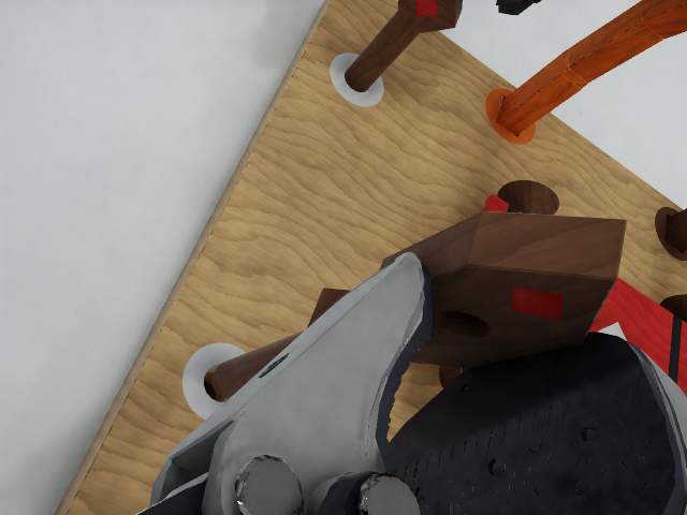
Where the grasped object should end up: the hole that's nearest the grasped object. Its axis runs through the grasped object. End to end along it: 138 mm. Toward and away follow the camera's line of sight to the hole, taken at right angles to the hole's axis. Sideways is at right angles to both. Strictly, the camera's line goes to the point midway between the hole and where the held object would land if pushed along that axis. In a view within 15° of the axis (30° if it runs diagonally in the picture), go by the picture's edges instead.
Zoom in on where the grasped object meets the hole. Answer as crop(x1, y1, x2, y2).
crop(150, 320, 260, 430)
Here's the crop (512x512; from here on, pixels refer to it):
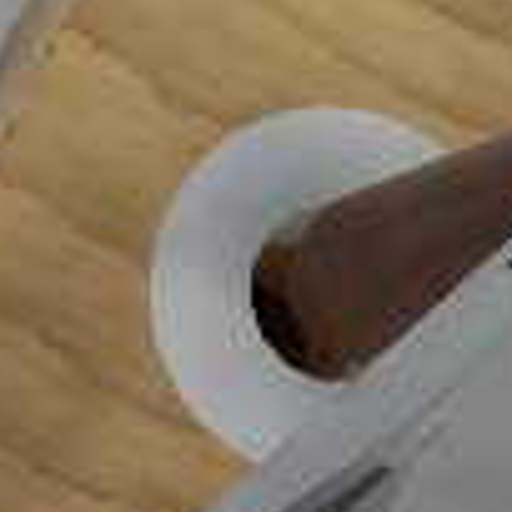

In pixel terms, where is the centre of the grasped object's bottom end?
[353, 285]

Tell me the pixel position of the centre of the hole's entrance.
[338, 292]

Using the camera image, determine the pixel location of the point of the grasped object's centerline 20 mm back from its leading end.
[485, 241]

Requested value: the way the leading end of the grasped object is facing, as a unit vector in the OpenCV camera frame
[-0.52, 0.27, 0.81]

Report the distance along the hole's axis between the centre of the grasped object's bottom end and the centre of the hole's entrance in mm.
1.8 mm

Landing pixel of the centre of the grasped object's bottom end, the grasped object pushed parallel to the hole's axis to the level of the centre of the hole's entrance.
[344, 291]

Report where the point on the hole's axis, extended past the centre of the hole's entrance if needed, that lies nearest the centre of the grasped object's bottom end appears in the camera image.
[347, 286]

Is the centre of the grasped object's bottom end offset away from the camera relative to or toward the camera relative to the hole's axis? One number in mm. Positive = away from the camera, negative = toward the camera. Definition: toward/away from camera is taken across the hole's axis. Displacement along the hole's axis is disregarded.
0.4

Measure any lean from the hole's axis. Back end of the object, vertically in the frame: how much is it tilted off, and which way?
4.5°, down

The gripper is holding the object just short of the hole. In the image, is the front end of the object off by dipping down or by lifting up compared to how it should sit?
up

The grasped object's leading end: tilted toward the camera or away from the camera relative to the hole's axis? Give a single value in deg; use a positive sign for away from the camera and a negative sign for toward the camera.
-0.9

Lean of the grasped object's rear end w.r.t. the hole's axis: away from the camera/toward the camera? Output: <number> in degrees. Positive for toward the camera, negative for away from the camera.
-0.9
